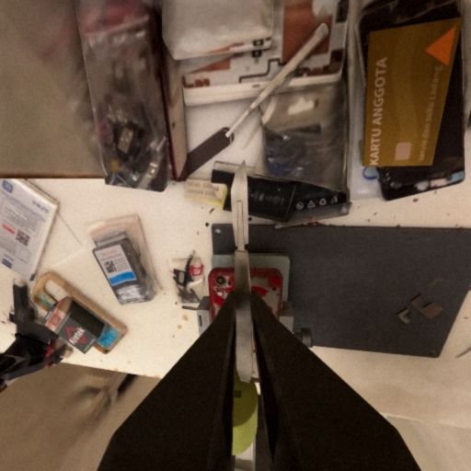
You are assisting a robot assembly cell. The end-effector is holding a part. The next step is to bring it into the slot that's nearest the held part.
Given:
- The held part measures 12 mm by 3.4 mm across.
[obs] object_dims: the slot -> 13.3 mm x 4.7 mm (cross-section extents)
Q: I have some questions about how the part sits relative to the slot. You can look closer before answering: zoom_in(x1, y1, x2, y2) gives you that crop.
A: zoom_in(190, 330, 290, 430)
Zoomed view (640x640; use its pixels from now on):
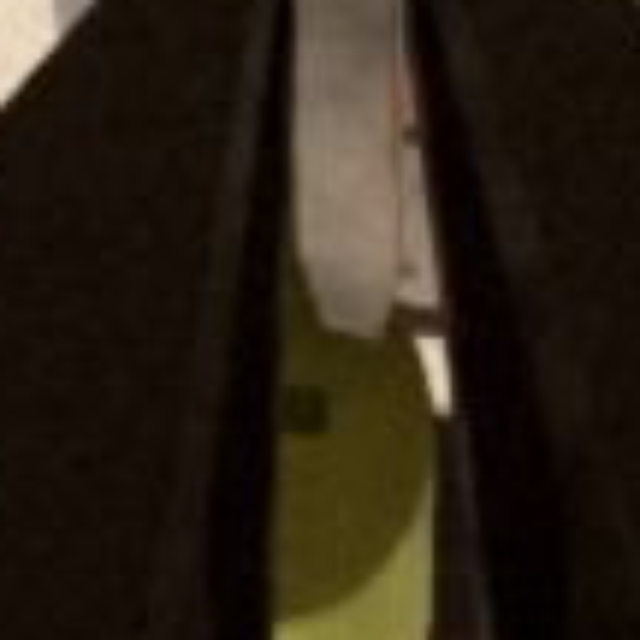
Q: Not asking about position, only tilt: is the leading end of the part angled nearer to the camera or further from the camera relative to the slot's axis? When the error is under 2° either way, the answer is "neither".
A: neither
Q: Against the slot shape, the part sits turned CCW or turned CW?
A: CW
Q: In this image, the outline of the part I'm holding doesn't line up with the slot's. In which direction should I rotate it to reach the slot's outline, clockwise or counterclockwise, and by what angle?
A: Counterclockwise, 9°.
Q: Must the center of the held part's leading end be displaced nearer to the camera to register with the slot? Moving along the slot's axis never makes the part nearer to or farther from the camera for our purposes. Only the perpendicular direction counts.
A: Yes
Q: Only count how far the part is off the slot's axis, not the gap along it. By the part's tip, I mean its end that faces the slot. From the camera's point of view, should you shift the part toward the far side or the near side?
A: The near side
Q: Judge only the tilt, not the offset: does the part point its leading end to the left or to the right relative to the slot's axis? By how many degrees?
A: Right, 1°
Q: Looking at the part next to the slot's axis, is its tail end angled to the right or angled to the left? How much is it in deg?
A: Left, 1°
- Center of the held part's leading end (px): (354,323)
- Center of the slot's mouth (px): (270,407)
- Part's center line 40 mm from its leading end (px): (344,38)
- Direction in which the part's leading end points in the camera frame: [0.04, 0.96, 0.29]
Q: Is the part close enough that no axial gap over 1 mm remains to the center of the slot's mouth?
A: No
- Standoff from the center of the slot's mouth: 8.0 mm
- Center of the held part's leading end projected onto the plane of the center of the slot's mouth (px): (354,372)
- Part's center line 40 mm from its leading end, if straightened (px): (352,45)
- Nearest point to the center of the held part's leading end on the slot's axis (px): (268,357)
